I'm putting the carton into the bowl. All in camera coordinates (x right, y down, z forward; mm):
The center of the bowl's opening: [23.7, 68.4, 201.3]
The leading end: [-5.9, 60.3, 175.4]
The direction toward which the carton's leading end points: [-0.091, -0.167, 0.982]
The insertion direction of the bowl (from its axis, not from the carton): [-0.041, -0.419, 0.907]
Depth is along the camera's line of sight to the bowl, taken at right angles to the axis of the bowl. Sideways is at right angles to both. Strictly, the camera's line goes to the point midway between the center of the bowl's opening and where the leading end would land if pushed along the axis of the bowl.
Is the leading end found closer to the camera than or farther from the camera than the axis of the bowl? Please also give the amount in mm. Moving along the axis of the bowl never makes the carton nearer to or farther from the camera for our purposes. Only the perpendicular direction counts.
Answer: 21.3 mm closer
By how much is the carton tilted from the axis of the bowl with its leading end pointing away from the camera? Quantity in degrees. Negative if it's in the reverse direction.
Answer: +14.7
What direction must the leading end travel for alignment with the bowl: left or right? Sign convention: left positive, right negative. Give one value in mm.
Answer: -28.2
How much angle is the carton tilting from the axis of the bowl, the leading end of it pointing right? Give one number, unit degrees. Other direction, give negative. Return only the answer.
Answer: -4.6
